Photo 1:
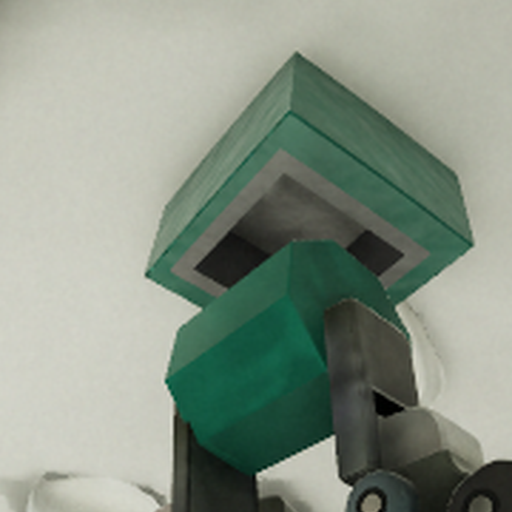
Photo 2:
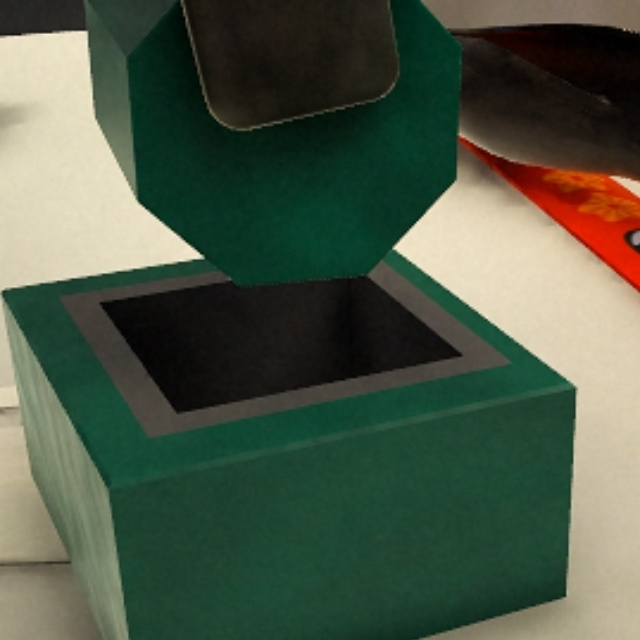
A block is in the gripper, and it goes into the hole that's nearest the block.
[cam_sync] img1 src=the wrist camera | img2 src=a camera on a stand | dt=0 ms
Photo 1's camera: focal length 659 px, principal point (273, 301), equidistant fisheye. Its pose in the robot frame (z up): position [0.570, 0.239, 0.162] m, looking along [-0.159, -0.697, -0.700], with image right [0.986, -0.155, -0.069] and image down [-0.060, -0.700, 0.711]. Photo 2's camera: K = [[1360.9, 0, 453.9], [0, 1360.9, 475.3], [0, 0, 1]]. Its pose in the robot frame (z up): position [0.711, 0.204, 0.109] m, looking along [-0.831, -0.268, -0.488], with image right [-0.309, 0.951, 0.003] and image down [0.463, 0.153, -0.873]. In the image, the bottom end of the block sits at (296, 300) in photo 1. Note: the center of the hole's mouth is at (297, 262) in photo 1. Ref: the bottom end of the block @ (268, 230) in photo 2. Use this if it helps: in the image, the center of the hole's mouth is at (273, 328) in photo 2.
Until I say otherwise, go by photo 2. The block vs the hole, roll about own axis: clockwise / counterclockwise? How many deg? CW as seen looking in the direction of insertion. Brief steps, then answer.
Across its leading end, its midline runs from (197, 235) to (336, 225)
Matched to the hole, that would run from (199, 238) to (334, 222)
So it's rolled about 6° clockwise
Answer: Clockwise, 6 deg

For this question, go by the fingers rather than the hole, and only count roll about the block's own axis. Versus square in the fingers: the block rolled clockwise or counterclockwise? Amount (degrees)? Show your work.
Across its leading end, its midline runs from (197, 235) to (336, 225)
Square in the fingers, that would run from (196, 233) to (337, 227)
So it's rolled about 5° counterclockwise
Answer: Counterclockwise, 5 deg

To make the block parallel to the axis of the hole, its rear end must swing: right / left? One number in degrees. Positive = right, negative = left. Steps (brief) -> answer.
Leading end at (268, 230)
10 mm back along its center line: (265, 157)
If it were straight, that would be at (263, 157)
The difference has a component of 2.8 px right
At about 7.64 px/mm, that's 2.8 / 7.64 = 0.4 mm
Its rear end leans asin(0.4 / 10) = 2° that way, so its leading end points left
Answer: -2

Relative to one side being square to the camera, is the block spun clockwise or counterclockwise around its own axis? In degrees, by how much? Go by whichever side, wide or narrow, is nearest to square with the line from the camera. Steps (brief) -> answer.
Across its leading end, its midline runs from (197, 235) to (336, 225)
Square to the camera, that would run from (195, 230) to (339, 230)
So it's rolled about 13° counterclockwise
Answer: Counterclockwise, 13 deg
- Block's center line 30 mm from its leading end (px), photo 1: (287, 395)
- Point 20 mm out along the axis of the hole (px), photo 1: (293, 317)
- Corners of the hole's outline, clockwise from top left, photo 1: (284, 172), (405, 255), (307, 334), (193, 269)
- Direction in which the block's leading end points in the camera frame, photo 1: [0.09, -0.69, 0.72]
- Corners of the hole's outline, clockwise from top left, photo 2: (98, 302), (349, 261), (464, 356), (176, 413)
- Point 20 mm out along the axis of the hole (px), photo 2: (264, 189)
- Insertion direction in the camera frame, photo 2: [0.00, 0.87, 0.49]
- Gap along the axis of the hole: 14.5 mm
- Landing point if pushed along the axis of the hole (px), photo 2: (274, 329)
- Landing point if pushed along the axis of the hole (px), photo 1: (298, 261)
